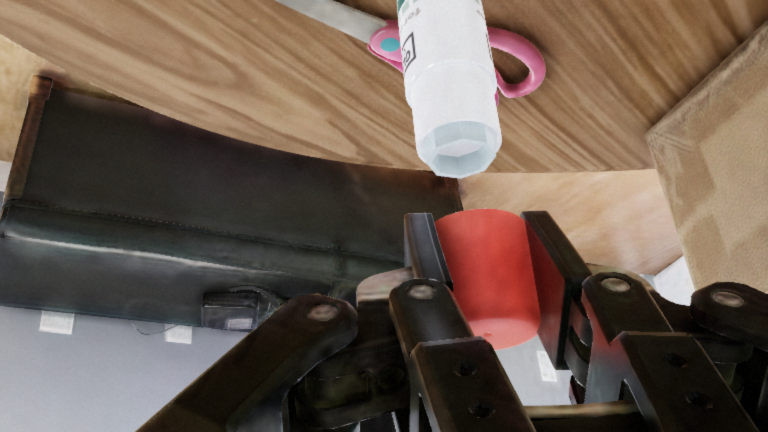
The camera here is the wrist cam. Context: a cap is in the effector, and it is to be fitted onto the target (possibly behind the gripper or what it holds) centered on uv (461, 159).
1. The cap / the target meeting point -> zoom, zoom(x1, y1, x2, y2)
zoom(260, 20, 600, 360)
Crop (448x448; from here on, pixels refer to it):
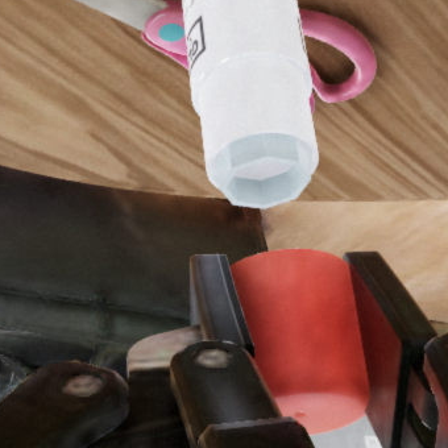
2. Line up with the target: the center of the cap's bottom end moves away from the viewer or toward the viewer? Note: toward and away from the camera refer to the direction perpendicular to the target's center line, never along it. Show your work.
Leading end at [282, 283], target at [264, 183]
Gap along the axis ≈ 24.4 mm
Pushed straight on, it lands at [267, 177]
Its miss has a component of 5.5 px toward the viewer
Scale that way ≈ 2.76 px/mm
Offset = 5.5 / 2.76 = 2.0 mm
=> Away
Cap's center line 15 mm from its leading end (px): [292, 355]
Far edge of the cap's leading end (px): [286, 312]
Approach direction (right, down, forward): [-0.06, -0.86, 0.50]
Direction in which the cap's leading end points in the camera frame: [-0.05, -0.87, 0.50]
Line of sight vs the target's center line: 56°
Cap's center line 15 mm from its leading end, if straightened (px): [293, 355]
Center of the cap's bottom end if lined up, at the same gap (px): [279, 288]
